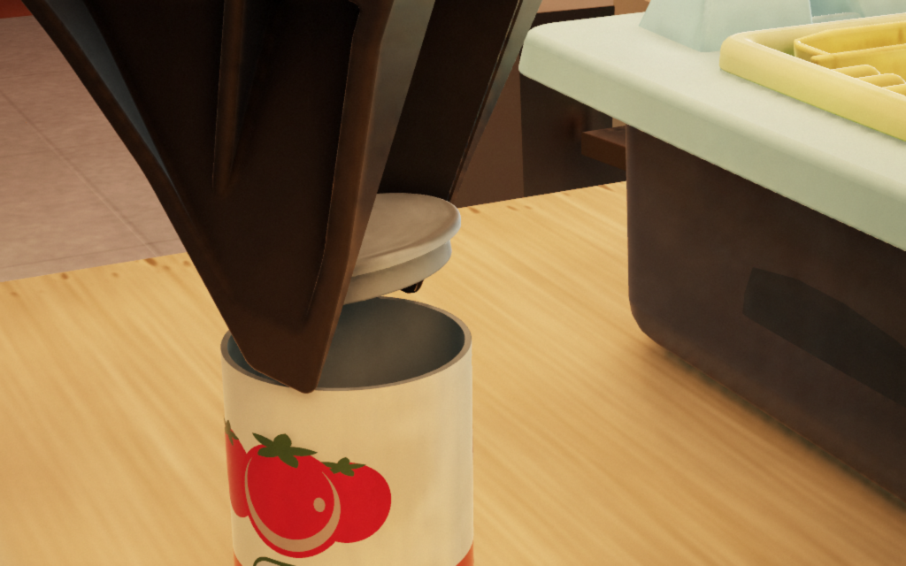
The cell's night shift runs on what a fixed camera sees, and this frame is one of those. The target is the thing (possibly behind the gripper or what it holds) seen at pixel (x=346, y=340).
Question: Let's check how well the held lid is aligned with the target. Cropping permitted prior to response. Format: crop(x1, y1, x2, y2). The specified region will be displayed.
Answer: crop(60, 20, 560, 520)
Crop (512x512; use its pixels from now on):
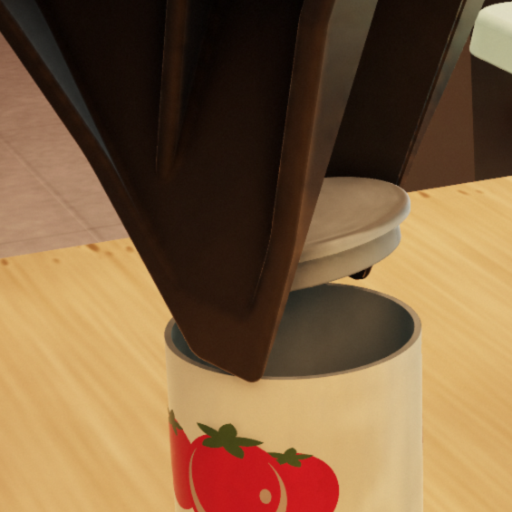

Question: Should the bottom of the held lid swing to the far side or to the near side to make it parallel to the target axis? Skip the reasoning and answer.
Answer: Far side

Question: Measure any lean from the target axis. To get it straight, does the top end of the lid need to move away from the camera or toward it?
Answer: Toward

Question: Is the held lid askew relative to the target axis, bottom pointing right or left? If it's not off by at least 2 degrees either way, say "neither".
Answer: Right

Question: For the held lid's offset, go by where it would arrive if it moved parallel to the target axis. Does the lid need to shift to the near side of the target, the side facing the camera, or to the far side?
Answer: near

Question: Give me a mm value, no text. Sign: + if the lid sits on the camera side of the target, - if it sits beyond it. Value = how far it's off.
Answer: -2

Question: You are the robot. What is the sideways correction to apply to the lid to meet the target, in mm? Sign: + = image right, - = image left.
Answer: +1 mm

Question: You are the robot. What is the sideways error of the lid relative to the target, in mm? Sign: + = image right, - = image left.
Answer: -1 mm

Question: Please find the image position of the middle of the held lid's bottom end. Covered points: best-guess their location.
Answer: (282, 255)

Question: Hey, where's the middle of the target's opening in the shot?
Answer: (293, 327)

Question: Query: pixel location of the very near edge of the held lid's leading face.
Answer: (282, 293)

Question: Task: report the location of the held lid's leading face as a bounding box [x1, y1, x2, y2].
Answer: [162, 217, 400, 298]

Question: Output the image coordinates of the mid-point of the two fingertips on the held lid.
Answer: (279, 315)

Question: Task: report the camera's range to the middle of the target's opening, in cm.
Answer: 31.4 cm

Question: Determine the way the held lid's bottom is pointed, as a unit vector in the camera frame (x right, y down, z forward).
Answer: [0.15, 0.94, 0.31]

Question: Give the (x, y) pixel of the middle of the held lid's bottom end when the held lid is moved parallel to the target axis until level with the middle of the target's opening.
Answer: (284, 323)
